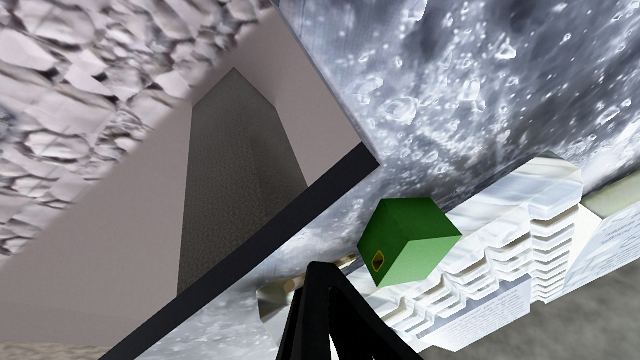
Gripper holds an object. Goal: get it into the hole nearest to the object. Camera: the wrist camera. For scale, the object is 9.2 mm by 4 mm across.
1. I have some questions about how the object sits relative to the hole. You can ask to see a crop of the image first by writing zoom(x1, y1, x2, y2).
zoom(300, 200, 400, 300)
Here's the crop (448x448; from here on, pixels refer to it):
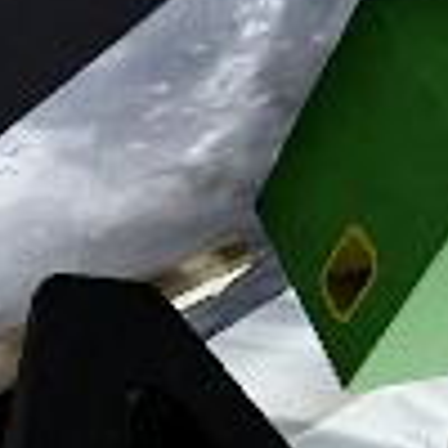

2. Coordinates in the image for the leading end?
(226, 263)

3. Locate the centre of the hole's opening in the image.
(348, 274)

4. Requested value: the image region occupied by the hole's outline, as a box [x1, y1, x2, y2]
[325, 233, 372, 314]

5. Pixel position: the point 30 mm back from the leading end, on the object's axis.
(52, 340)

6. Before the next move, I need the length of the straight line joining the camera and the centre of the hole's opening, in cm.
16.1 cm

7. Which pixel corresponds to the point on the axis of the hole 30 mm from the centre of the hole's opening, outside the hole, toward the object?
(129, 303)

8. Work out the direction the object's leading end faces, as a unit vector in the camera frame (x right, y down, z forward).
[0.70, -0.07, 0.71]

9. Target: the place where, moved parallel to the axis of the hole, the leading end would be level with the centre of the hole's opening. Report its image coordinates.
(318, 252)

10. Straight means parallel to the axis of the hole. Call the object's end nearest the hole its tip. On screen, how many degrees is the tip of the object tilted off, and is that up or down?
11°, up

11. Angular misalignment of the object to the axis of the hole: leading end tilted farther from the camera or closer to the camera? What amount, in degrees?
farther, 20 degrees

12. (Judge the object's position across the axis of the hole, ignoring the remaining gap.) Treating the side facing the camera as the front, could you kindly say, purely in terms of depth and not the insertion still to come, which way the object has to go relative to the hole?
Toward the front

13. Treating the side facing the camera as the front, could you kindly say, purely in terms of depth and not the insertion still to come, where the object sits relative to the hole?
Behind it

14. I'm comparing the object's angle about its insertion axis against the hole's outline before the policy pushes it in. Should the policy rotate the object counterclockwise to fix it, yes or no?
Yes.

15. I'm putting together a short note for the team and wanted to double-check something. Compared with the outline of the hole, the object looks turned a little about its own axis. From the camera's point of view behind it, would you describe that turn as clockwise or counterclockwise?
Clockwise

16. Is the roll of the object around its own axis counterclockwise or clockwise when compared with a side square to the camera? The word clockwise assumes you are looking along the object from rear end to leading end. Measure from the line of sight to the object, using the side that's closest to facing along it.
counterclockwise

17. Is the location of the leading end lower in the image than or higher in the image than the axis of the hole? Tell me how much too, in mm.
higher, 3.1 mm

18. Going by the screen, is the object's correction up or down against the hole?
The correction is down on the screen.
